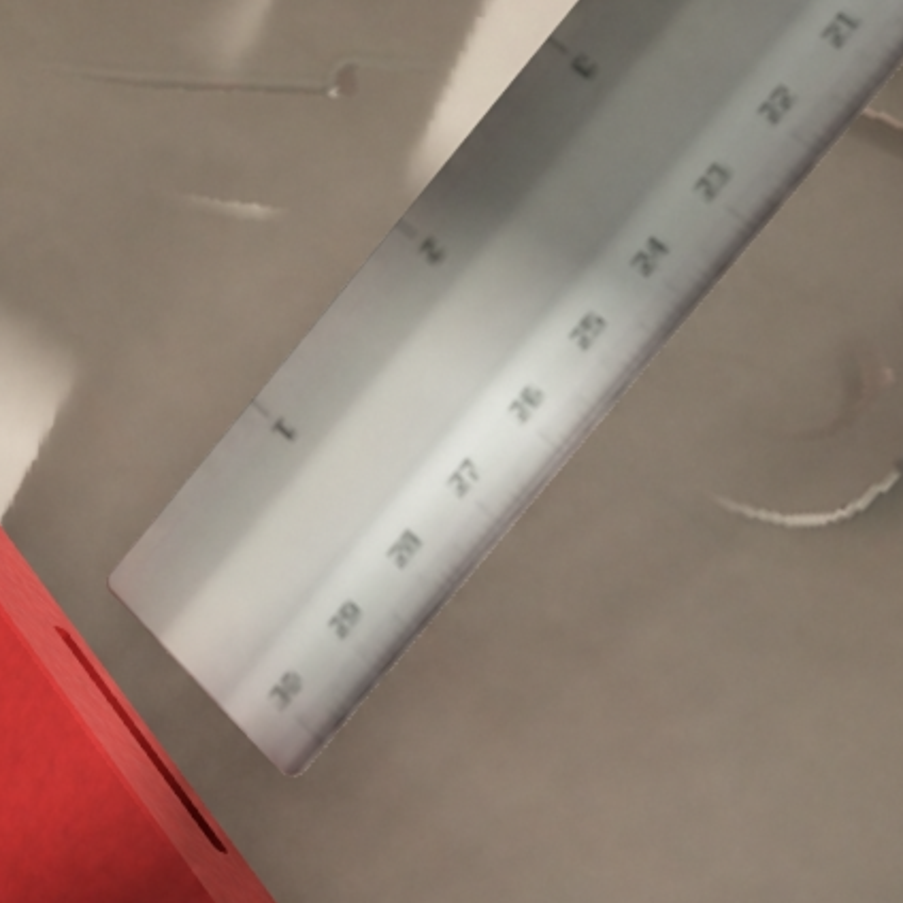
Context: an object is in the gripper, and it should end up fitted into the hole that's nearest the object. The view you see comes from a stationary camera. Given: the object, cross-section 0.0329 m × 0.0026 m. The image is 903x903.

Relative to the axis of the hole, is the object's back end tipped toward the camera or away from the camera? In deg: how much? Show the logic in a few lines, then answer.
If it were straight, the object would be seen about 77° from end-on
It's seen about 77° from end-on
Its back end leans 77 - 77 = 0°
Final answer: 0°
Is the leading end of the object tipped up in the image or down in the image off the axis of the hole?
down
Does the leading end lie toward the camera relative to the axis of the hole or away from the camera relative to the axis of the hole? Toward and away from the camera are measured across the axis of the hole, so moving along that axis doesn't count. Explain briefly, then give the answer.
Leading end at [195, 680], hole at [138, 736]
Gap along the axis ≈ 8.5 mm
Pushed straight in, it lands at [141, 732]
Its miss has a component of 4.7 px away from the camera
Scale that way ≈ 2.28 px/mm
Offset = 4.7 / 2.28 = 2.1 mm
Final answer: away
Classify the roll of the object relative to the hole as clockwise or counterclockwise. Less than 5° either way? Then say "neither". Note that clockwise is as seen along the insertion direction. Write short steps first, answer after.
Across its leading end, its midline runs from [104, 584] to [292, 781]
Matched to the hole, that would run from [106, 585] to [290, 781]
So it's rolled about 2° counterclockwise
Final answer: neither
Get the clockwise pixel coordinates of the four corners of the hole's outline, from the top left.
[51, 623], [65, 629], [230, 854], [216, 850]
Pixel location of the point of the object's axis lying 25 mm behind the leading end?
[339, 507]
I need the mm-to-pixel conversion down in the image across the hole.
9.1
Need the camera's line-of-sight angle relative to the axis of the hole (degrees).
76°
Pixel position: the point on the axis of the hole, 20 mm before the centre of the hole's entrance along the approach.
[269, 613]
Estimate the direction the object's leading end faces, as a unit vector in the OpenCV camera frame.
[-0.63, 0.77, 0.15]
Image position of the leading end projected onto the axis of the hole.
[193, 684]
